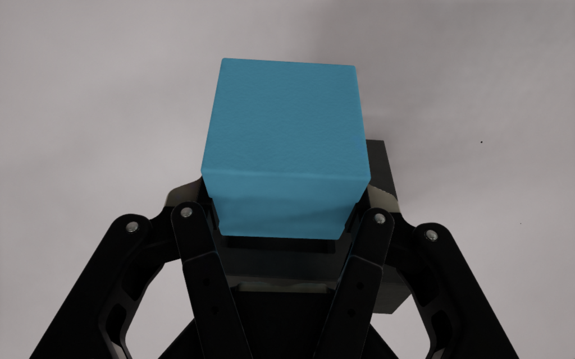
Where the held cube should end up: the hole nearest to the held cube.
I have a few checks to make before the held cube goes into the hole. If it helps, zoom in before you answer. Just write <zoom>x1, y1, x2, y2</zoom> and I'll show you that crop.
<zoom>110, 49, 420, 359</zoom>
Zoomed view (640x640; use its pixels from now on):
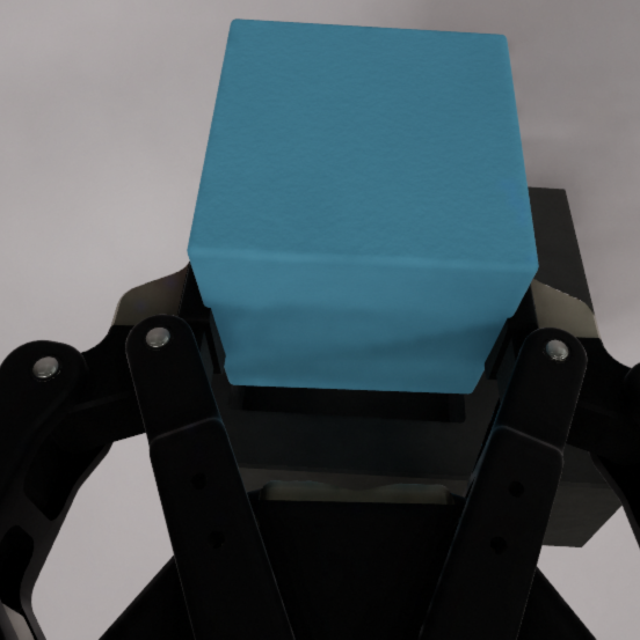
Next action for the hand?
Swing the held cube's tail end 9 degrees to the far side, pivoting on its leading end. Move the held cube 3.6 mm to the far side. Then slide it straight in.
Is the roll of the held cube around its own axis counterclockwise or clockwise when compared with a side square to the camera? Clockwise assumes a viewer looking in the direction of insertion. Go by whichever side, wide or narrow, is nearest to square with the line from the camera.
counterclockwise
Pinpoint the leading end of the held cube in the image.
(355, 284)
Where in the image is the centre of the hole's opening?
(352, 318)
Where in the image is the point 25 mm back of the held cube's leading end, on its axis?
(359, 231)
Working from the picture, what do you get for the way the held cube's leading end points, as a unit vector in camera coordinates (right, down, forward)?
[-0.06, 0.52, 0.85]
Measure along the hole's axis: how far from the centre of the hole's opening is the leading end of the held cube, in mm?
20.4 mm
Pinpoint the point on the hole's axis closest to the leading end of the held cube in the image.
(355, 274)
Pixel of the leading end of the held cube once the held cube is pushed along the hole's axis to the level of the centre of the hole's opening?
(351, 328)
